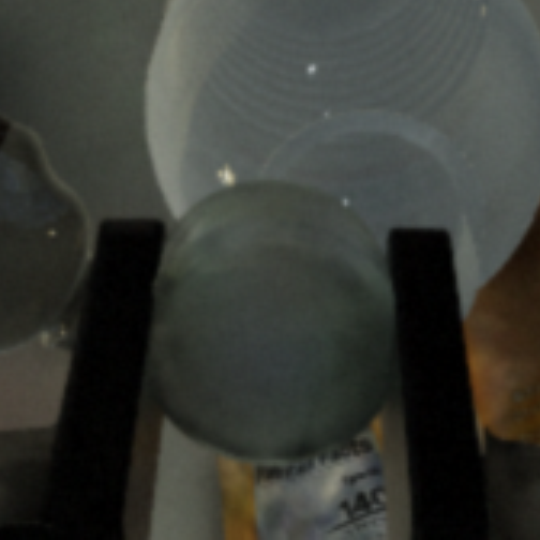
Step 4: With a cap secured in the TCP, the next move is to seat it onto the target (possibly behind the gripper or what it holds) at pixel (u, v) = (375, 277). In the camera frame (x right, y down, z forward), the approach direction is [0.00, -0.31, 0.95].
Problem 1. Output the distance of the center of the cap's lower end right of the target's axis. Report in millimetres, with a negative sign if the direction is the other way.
-12.0

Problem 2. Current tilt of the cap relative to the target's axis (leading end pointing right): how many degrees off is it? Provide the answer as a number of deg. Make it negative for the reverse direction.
-1

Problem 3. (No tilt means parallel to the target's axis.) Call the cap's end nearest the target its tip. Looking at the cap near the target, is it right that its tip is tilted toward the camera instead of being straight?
No

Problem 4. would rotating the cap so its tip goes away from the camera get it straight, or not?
no
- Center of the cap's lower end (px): [270, 294]
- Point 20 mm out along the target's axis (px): [390, 380]
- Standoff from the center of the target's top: 3.7 mm
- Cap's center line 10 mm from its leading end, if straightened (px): [269, 344]
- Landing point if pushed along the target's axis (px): [270, 277]
